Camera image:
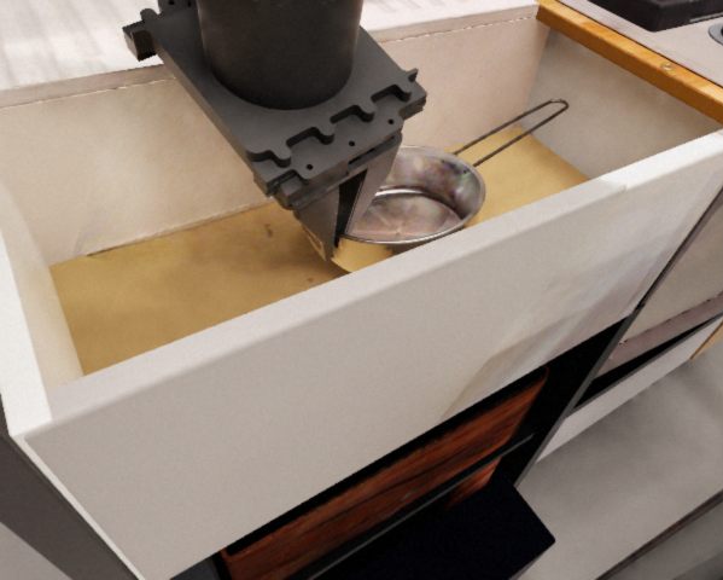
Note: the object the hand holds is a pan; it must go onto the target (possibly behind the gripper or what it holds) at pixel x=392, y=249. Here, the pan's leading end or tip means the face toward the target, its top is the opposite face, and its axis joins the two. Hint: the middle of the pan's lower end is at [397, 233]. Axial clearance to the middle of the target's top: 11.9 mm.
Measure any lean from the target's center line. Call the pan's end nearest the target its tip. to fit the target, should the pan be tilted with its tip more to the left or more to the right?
left

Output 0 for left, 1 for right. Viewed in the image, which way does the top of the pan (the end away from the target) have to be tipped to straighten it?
1

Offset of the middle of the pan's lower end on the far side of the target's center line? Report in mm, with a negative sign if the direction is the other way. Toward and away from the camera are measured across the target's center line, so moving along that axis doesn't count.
1.8

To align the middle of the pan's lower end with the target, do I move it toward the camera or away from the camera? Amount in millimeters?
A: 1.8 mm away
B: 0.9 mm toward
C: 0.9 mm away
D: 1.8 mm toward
D

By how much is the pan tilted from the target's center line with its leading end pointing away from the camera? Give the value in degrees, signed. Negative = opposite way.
-4

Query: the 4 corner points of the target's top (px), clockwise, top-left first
[46, 265], [518, 125], [670, 236], [126, 509]

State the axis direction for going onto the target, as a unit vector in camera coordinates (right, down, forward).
[-0.10, 0.67, 0.74]

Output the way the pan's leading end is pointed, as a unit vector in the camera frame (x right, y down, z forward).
[0.06, 0.73, 0.68]

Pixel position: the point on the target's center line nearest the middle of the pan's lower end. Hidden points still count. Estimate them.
[394, 235]

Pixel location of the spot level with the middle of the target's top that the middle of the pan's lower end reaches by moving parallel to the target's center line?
[394, 248]

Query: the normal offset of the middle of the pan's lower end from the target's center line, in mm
2.4
